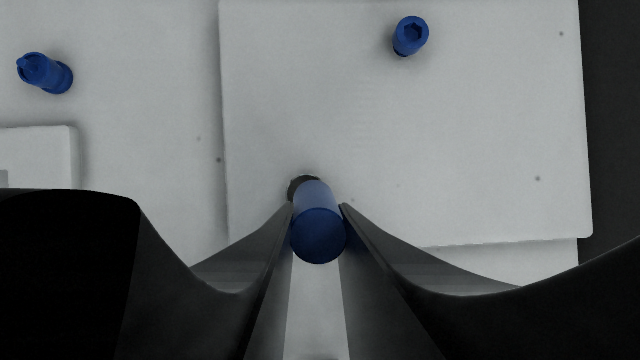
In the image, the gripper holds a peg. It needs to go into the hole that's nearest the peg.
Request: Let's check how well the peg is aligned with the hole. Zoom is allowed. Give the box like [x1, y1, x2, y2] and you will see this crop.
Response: [250, 150, 360, 260]
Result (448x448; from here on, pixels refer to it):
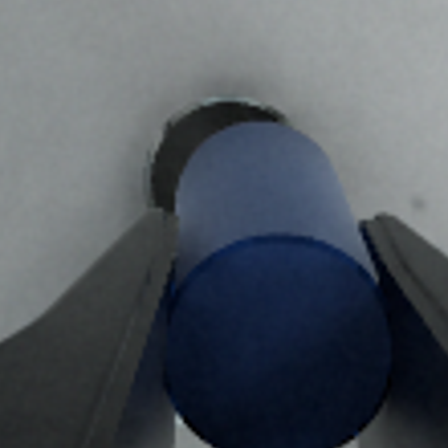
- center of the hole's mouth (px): (228, 180)
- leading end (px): (259, 201)
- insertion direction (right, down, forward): [-0.04, 0.02, 1.00]
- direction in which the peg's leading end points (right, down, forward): [-0.04, -0.15, 0.99]
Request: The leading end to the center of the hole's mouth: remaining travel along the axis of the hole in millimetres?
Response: Hard to tell when looking along the axis: probably 0 to 17 mm. A look from the side would help.
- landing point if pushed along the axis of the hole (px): (258, 200)
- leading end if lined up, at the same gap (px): (229, 181)
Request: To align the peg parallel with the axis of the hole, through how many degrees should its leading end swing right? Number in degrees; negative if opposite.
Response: +0.4
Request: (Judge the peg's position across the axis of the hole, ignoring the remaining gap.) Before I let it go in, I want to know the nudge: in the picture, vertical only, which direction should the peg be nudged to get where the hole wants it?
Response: Up
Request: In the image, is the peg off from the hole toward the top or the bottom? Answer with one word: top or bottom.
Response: bottom
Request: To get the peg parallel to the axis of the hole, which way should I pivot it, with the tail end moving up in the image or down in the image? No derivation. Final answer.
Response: up
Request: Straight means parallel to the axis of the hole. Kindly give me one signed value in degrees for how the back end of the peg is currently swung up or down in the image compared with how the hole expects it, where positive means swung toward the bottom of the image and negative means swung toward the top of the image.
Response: +10.1°
